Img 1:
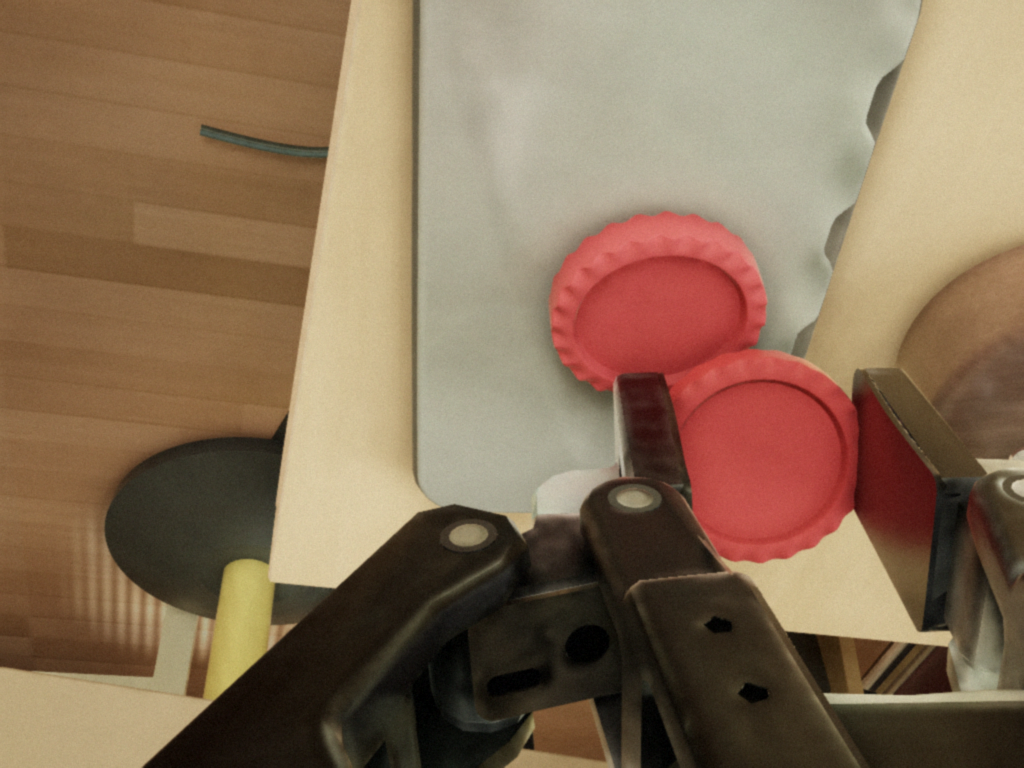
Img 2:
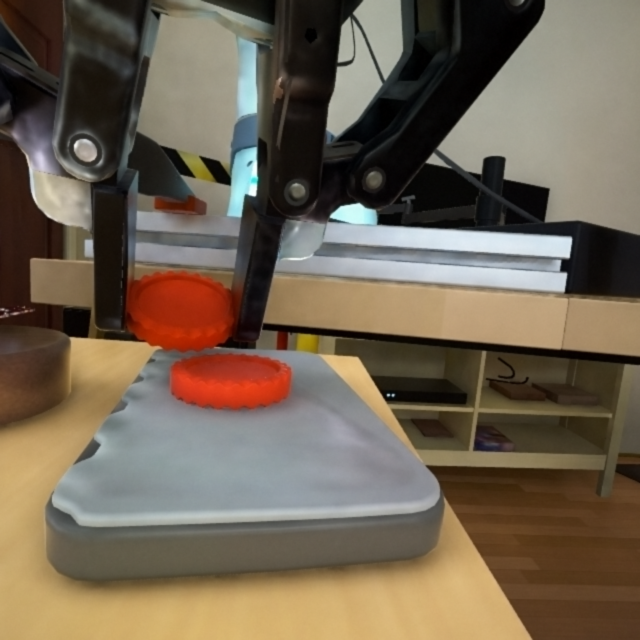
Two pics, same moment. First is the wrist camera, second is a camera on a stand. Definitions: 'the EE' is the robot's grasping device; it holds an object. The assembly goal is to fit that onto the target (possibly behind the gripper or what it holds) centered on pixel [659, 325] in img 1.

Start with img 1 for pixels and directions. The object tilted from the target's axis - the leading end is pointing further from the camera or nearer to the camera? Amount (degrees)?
further, 29°
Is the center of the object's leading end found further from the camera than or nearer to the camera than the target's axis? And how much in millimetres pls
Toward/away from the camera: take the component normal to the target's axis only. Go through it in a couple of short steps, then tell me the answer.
Img 1: leading end at (751, 450), target at (659, 325)
Img 2: leading end at (182, 316), target at (233, 366)
Let g be the gap along the axis, d the offset away from img 1's camera, and s the offset to the right in img 1
s ≈ 8.8 mm
In img 1 it looks 21.4 mm out along the axis: 0.68 g + 0.73 d - 0.03 s = 21.4
In img 2 it looks 14.0 mm out along the axis: 0.97 g + 0.24 d - 0.09 s = 14.0
Solving: g = 10.3 mm, d = 20.1 mm
Answer: further, 20.1 mm
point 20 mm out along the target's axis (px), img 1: (680, 424)
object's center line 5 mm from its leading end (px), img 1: (757, 461)
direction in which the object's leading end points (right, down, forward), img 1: [0.03, -0.27, 0.96]
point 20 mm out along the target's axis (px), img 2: (237, 292)
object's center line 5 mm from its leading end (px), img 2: (183, 303)
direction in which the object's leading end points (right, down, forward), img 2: [-0.28, 0.78, 0.55]
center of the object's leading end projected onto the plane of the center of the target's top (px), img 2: (181, 351)
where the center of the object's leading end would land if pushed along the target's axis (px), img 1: (738, 400)
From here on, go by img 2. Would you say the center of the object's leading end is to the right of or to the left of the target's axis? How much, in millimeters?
left, 14.6 mm
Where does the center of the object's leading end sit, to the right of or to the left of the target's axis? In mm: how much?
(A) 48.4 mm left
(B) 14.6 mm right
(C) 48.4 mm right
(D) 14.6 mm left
D
